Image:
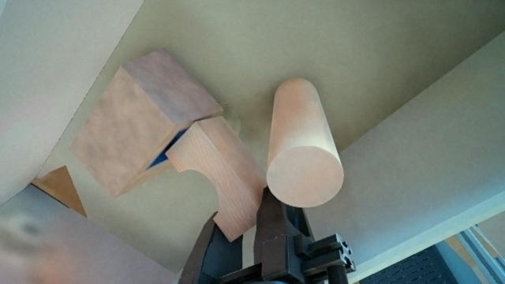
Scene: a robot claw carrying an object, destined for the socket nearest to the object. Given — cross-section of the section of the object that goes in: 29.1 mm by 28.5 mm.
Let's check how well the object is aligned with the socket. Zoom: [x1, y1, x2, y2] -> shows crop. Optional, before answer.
[130, 70, 310, 250]
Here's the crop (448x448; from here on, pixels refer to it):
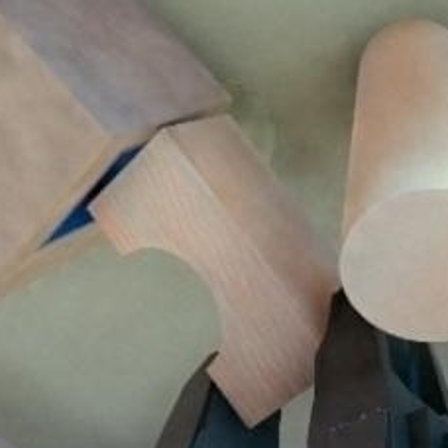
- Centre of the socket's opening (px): [122, 183]
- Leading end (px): [160, 158]
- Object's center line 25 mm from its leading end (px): [224, 242]
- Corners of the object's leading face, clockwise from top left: [162, 127], [229, 113], [158, 183], [85, 207]
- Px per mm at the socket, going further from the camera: 0.9
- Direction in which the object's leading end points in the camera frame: [-0.62, -0.78, 0.10]
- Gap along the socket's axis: 1.9 mm
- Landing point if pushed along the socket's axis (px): [155, 152]
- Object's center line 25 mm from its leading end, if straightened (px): [231, 236]
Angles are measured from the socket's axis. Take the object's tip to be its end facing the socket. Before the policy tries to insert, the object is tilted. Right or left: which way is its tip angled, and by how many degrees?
Right, 5 degrees
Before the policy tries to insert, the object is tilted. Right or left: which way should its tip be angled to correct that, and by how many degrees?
Left, 5 degrees
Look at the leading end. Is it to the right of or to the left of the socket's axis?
Right
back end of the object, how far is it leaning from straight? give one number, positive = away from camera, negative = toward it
-2°
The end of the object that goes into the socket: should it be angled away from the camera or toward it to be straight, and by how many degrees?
Toward the camera, 2°
